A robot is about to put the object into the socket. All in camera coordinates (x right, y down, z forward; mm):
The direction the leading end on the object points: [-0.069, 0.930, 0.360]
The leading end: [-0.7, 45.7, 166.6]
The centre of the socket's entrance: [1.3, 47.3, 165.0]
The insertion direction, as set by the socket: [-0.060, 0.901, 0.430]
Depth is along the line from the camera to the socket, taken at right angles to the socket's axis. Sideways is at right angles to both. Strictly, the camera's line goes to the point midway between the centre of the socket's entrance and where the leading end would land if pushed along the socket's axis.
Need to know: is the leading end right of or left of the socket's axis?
left
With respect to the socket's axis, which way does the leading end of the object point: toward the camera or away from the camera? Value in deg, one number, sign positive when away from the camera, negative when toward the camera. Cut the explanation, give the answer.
-4
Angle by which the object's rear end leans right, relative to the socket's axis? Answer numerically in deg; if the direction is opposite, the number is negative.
0
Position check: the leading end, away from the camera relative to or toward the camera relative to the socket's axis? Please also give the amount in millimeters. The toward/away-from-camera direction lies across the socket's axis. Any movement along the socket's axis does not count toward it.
away, 2 mm
